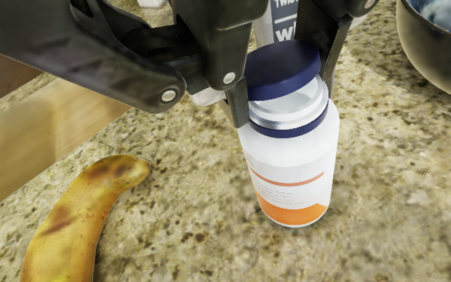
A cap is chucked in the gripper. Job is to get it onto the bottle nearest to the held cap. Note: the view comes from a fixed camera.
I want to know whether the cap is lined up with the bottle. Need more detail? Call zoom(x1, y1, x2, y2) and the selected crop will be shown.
zoom(170, 10, 320, 160)
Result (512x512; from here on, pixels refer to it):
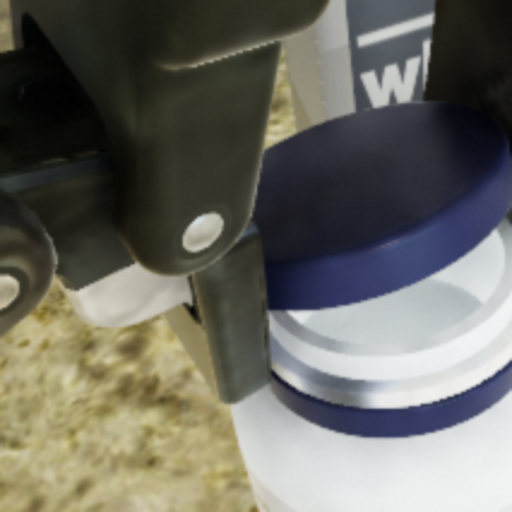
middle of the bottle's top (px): (386, 262)
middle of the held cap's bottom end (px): (355, 221)
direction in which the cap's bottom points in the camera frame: [0.35, 0.73, 0.58]
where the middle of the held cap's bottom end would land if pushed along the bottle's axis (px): (359, 258)
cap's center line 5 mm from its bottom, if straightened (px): (351, 189)

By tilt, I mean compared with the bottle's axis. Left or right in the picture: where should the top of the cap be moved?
Right

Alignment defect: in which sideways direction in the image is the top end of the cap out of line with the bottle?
Left

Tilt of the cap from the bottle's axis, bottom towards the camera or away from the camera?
towards

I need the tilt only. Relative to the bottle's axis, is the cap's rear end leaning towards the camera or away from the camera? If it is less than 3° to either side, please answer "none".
away

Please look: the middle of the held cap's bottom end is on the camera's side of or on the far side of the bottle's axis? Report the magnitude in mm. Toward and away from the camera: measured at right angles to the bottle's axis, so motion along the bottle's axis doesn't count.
far side, 1.5 mm
